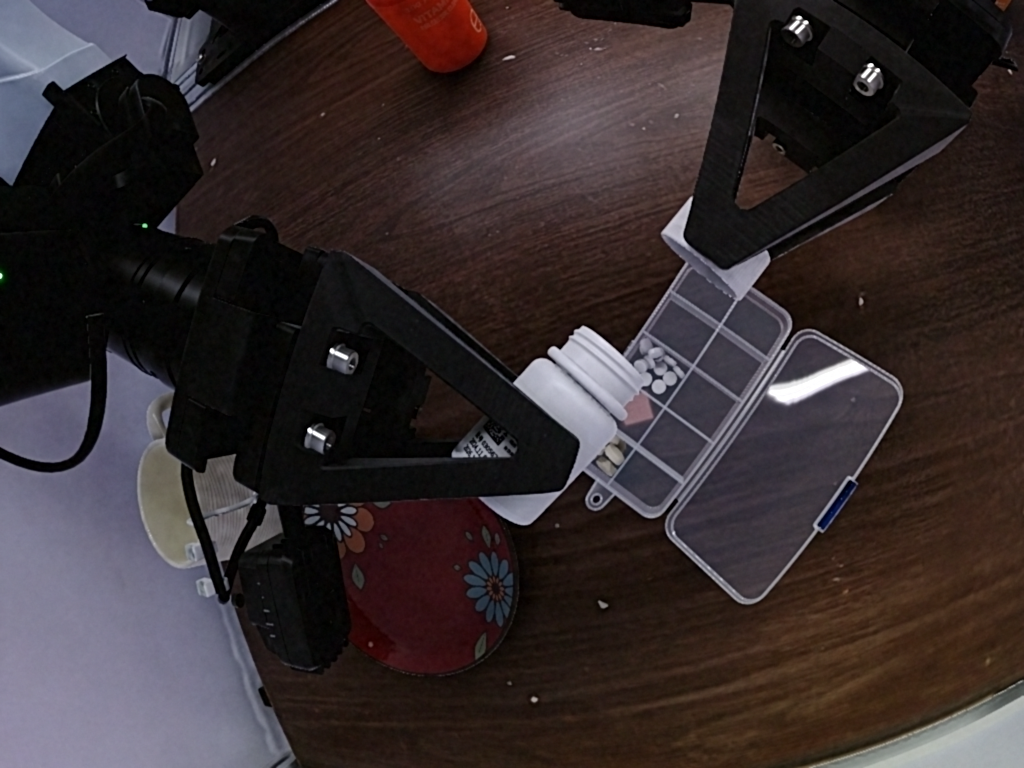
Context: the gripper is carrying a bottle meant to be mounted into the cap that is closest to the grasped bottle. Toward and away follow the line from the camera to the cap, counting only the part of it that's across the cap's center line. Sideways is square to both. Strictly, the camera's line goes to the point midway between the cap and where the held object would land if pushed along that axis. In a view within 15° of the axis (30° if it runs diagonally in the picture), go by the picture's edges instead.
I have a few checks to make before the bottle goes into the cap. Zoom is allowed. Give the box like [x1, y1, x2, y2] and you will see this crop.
[560, 150, 870, 460]
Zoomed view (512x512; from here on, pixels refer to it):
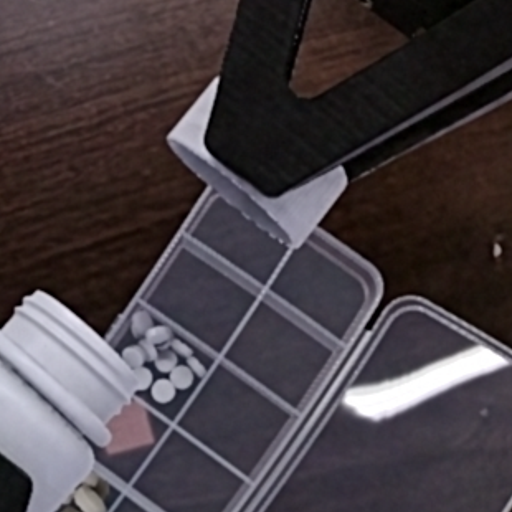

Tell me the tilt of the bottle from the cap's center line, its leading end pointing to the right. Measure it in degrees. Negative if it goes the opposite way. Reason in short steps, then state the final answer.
Leading end at (89, 337)
20 mm back along its center line: (13, 420)
If it were straight, that would be at (18, 420)
The difference has a component of 3.2 px to the left
At about 5.52 px/mm, that's 3.2 / 5.52 = 0.6 mm
Its tail end leans asin(0.6 / 20) = 2° that way, so its leading end points to the right
So: 2

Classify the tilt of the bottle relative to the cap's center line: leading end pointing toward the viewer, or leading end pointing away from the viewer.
Away

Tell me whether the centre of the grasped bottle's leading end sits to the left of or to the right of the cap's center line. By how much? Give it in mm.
Left, 3.2 mm
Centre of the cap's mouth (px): (231, 193)
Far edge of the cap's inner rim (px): (226, 199)
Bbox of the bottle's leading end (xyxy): [37, 290, 141, 385]
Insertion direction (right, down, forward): [0.60, -0.74, -0.30]
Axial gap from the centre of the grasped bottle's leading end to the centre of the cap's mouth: 36.0 mm
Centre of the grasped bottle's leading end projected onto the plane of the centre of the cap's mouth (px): (217, 181)
